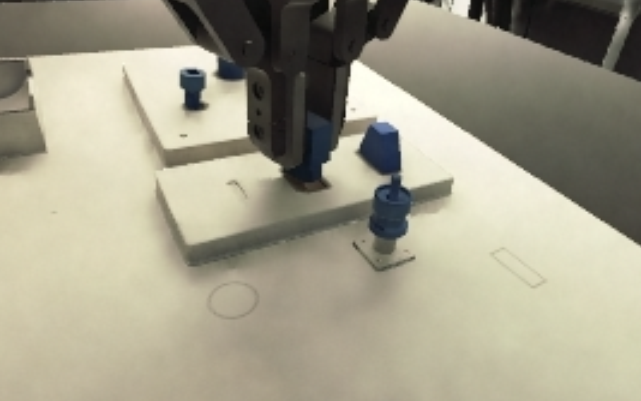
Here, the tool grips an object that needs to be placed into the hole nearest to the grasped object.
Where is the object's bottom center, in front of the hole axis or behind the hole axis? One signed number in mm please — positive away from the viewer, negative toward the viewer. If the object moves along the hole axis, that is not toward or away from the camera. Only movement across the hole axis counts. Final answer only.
1.1

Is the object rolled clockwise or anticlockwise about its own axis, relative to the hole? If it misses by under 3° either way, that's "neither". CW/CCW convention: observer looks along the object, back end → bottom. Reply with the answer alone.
Anticlockwise

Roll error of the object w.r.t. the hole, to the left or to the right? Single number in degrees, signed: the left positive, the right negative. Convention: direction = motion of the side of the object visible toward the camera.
-22

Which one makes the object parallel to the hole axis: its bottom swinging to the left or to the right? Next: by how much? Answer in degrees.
Left, 1°

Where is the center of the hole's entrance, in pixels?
(303, 176)

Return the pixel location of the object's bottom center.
(300, 173)

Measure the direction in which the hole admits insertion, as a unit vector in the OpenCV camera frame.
[-0.10, 0.84, 0.54]

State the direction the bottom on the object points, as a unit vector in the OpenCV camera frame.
[-0.09, 0.85, 0.53]

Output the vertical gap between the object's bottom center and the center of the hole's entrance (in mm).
0.7 mm

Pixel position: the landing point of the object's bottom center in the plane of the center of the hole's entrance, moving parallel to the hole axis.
(300, 175)
